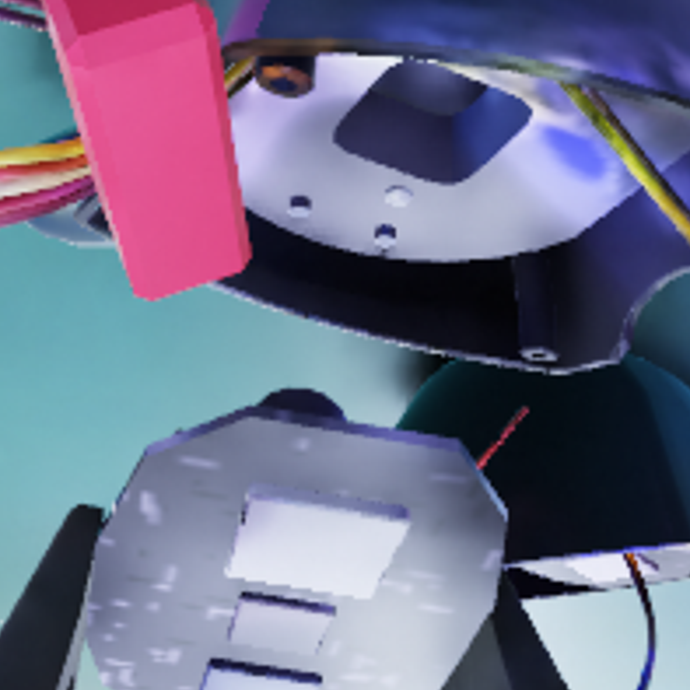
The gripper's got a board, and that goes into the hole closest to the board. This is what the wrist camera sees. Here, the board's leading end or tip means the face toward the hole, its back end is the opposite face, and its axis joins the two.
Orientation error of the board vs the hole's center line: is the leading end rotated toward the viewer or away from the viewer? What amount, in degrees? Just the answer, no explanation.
Away, 12°
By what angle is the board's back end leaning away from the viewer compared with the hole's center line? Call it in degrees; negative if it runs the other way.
-12
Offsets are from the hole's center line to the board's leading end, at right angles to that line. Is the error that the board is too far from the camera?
Yes
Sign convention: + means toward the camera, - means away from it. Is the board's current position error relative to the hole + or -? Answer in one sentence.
The error is -.
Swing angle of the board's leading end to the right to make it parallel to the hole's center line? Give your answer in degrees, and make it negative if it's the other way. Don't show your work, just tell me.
1
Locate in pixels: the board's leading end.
(298, 412)
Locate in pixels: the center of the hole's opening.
(430, 126)
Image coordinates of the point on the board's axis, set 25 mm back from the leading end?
(285, 607)
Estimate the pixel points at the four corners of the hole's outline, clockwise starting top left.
(401, 49), (547, 107), (455, 191), (320, 143)
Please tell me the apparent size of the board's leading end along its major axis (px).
99 px
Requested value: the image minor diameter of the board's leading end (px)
59 px
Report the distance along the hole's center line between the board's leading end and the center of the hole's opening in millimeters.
36.0 mm
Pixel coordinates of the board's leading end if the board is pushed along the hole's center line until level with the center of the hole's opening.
(317, 173)
